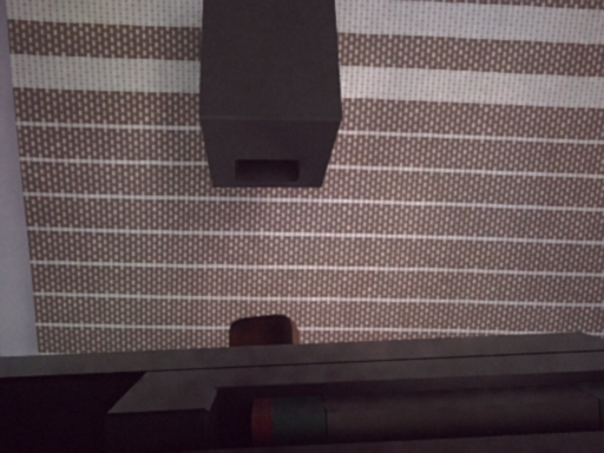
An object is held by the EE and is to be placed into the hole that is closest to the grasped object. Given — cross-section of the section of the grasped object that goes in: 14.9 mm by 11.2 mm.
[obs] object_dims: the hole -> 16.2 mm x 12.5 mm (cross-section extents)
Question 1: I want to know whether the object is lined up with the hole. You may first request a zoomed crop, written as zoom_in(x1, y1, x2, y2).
zoom_in(110, 140, 380, 410)
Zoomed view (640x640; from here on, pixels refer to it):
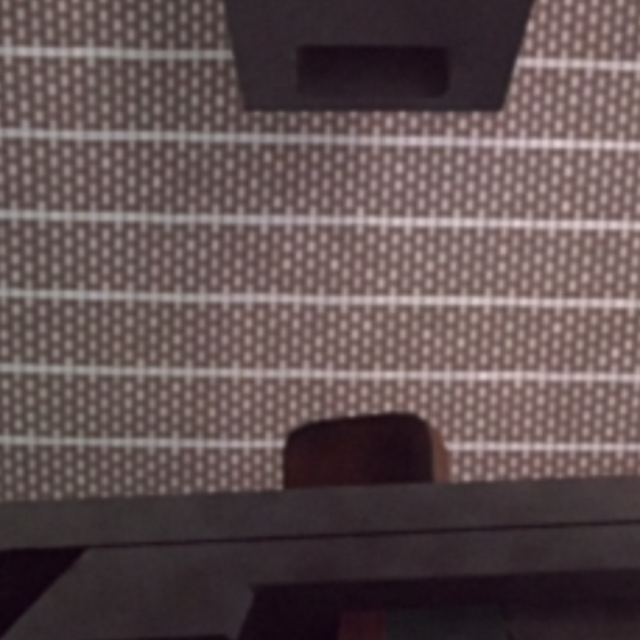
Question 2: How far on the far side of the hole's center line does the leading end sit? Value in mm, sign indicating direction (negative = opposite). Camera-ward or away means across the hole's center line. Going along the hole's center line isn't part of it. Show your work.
Leading end at (366, 421), hole at (372, 72)
Gap along the axis ≈ 34.2 mm
Pushed straight in, it lands at (363, 105)
Its miss has a component of 32.4 px away from the camera
Scale that way ≈ 3.93 px/mm
Offset = 32.4 / 3.93 = 8.2 mm
So: 8.2
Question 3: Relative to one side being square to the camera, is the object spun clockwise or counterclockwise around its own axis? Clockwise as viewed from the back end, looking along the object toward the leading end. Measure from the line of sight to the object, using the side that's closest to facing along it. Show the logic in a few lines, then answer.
Across its leading end, its midline runs from (298, 427) to (434, 415)
Square to the camera, that would run from (295, 424) to (435, 418)
So it's rolled about 15° counterclockwise
So: counterclockwise
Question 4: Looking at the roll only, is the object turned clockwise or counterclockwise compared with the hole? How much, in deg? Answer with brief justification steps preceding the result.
Across its leading end, its midline runs from (298, 427) to (434, 415)
Matched to the hole, that would run from (295, 423) to (435, 419)
So it's rolled about 16° counterclockwise
So: 16 degrees counterclockwise
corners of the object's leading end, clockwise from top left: (282, 418), (423, 406), (445, 424), (314, 435)
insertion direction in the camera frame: [-0.03, -0.94, 0.33]
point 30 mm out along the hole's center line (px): (376, 361)
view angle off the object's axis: 80 degrees
